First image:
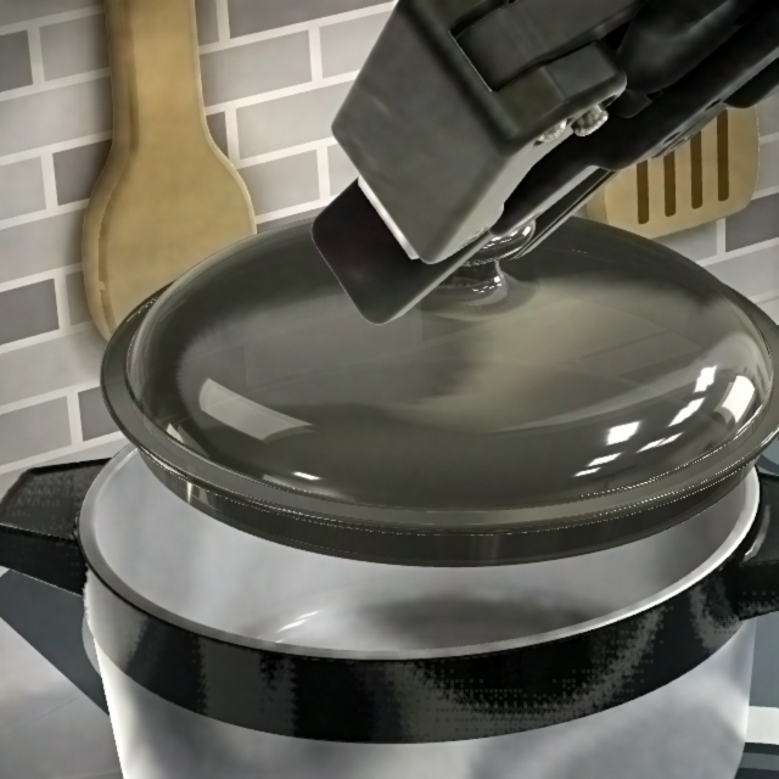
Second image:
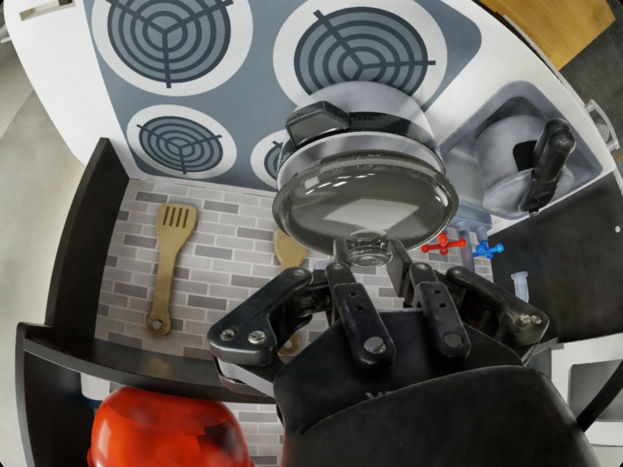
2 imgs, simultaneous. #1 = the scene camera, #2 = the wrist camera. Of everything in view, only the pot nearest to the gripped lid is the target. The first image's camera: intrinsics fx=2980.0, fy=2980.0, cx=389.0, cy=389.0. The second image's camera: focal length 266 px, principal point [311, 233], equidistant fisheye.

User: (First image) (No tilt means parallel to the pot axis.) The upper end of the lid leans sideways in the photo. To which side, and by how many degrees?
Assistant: Right, 3.3°
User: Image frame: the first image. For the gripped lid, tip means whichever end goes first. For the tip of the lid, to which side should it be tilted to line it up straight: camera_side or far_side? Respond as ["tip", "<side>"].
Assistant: ["tip", "camera_side"]
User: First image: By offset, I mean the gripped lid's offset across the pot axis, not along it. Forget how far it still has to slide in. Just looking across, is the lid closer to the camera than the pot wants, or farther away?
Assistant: closer
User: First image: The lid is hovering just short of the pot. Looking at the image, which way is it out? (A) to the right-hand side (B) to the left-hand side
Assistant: A
